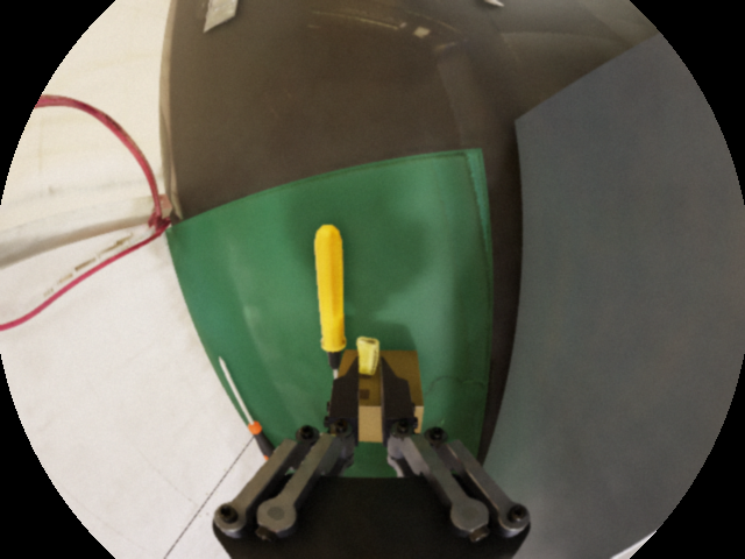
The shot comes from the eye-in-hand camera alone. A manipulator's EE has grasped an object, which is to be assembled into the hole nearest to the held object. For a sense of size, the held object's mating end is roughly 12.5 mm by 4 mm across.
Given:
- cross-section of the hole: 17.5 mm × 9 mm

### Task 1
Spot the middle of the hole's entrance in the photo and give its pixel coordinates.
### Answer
x=358, y=374

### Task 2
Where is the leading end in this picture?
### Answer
x=365, y=371

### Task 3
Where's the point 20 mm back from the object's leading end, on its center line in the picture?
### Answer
x=367, y=355

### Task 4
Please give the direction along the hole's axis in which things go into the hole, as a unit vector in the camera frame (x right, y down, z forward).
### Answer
[0.03, 0.94, 0.34]

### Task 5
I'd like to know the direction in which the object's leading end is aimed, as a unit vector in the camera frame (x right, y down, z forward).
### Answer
[-0.08, 0.77, 0.63]

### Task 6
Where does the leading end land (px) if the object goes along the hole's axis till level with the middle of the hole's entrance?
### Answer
x=366, y=374

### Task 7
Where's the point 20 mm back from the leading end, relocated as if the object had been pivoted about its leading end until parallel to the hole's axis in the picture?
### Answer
x=364, y=347

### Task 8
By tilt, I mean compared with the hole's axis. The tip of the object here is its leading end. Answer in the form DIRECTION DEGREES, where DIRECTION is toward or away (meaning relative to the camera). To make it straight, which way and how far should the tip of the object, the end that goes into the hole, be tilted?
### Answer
toward 20

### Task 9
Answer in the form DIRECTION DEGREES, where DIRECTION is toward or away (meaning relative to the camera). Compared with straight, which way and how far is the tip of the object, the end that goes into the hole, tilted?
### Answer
away 20

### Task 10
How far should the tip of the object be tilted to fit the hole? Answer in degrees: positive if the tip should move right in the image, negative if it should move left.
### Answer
+5°
